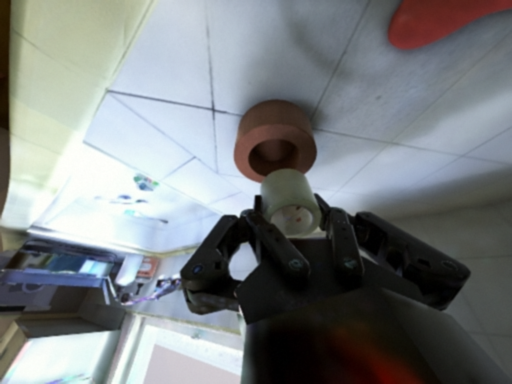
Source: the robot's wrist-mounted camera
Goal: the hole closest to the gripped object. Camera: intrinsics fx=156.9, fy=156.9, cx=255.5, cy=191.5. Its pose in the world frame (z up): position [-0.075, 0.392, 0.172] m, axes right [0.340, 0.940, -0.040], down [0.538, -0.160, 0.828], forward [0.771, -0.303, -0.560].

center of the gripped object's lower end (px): [284, 190]
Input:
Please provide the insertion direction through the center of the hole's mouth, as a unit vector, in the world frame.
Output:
[0.00, 0.00, -1.00]
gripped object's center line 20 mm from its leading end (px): [286, 201]
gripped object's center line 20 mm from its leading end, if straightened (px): [285, 205]
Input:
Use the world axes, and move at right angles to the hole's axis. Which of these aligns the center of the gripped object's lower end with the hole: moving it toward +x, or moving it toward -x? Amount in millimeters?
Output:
-x, 28.1 mm
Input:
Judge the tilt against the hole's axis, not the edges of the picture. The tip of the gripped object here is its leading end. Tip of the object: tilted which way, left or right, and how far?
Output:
4.6° to the left
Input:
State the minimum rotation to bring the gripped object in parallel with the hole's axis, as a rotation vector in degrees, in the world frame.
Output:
[8, 16, 0]
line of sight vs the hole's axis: 44.7 deg
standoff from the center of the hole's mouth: 21.3 mm
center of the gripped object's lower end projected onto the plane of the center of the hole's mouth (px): [283, 175]
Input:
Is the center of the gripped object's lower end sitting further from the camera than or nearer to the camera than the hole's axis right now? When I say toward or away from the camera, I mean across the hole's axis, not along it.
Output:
further
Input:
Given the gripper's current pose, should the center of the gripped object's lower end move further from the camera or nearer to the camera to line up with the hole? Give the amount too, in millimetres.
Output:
nearer, 26.8 mm
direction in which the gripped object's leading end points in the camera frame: [0.01, -0.62, 0.79]
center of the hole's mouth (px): [274, 160]
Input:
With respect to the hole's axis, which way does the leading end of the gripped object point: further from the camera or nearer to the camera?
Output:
further
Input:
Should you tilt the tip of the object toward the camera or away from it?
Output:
toward
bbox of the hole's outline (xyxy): [248, 138, 300, 177]
